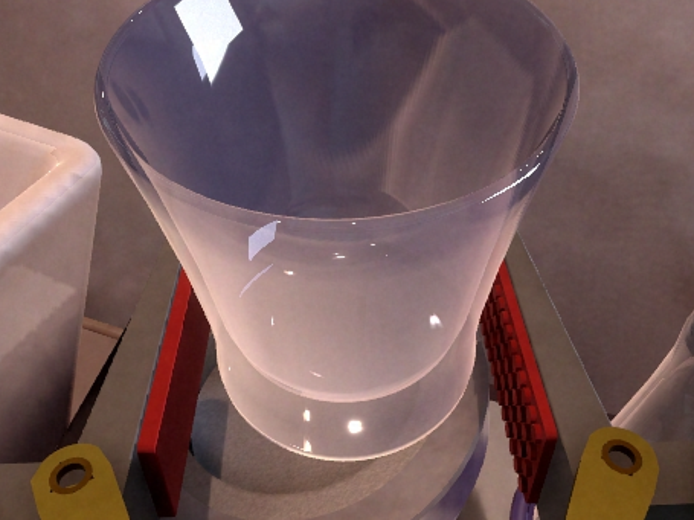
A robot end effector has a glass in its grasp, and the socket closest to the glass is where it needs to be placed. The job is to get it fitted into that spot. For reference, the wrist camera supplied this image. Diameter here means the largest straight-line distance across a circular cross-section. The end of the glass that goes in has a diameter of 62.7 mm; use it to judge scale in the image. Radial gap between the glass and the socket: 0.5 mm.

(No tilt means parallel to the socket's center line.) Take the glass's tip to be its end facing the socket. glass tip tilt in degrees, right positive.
-6
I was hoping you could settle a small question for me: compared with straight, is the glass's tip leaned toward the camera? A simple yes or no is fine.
No
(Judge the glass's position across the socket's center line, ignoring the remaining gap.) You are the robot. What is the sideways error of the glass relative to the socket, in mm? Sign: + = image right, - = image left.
+14.2 mm
